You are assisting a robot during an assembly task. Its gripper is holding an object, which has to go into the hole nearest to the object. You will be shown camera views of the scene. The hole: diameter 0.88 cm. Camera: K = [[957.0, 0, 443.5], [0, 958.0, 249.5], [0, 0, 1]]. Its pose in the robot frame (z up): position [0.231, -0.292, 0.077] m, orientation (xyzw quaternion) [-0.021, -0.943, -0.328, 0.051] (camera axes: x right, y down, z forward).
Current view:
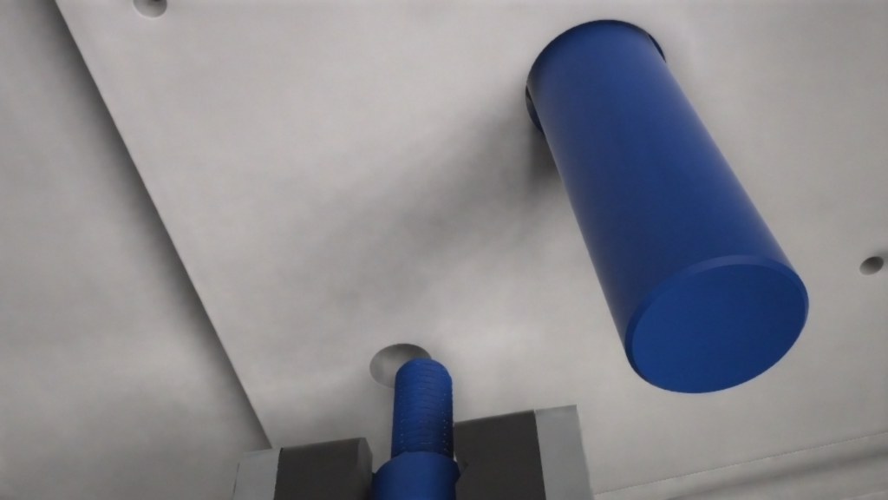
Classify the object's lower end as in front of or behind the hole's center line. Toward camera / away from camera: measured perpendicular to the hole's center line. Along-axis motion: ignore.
In front
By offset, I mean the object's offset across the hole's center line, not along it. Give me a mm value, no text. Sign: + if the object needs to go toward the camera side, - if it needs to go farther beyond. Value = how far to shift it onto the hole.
-1.6
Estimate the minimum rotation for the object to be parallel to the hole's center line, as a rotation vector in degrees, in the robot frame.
[-6, -6, 0]
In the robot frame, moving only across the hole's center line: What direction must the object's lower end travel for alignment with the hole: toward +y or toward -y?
+y
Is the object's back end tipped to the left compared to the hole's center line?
Yes
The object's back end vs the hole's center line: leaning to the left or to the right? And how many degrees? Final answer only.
5° left
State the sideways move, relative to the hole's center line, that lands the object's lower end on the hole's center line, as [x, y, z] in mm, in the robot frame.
[2.8, 1.7, 0.0]
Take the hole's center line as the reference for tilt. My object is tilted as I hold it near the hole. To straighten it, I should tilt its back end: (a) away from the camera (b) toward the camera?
a
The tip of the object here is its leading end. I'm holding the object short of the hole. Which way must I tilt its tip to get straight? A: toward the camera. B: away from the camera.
A
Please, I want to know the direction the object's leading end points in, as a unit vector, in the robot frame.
[-0.10, 0.11, -0.99]
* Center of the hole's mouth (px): [401, 367]
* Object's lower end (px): [423, 380]
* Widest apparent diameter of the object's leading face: 57 px
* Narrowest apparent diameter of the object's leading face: 44 px
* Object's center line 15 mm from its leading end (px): [422, 458]
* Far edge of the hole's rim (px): [403, 388]
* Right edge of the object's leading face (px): [452, 378]
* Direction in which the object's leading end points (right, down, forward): [-0.01, -0.53, 0.85]
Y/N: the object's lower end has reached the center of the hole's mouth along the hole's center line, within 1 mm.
No
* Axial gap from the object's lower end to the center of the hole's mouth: 4.6 mm
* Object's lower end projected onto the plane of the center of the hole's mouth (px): [420, 356]
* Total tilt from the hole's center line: 9°
